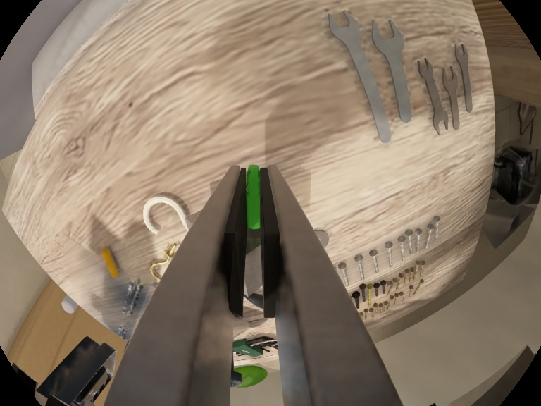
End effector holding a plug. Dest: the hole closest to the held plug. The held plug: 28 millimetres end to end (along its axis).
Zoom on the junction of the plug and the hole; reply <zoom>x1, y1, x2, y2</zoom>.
<zoom>200, 160, 300, 260</zoom>
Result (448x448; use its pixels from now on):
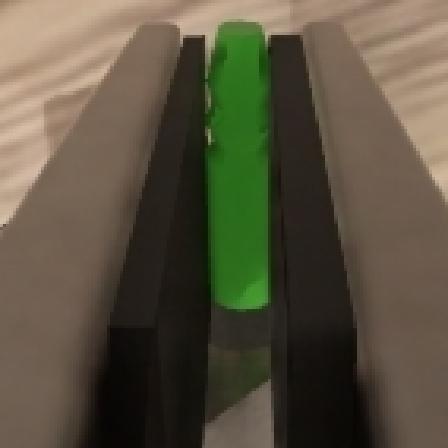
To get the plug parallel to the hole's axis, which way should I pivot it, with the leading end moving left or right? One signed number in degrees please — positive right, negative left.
4
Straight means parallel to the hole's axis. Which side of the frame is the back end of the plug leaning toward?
Right
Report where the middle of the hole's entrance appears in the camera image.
[243, 324]
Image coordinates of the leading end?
[243, 290]
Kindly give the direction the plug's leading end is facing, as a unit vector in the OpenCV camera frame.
[-0.03, 0.87, 0.50]
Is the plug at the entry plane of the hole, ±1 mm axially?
No
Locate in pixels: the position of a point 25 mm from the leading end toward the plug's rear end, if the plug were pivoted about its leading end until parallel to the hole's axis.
[220, 58]
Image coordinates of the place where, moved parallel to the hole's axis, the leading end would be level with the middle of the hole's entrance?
[246, 323]
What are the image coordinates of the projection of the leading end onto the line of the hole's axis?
[239, 291]
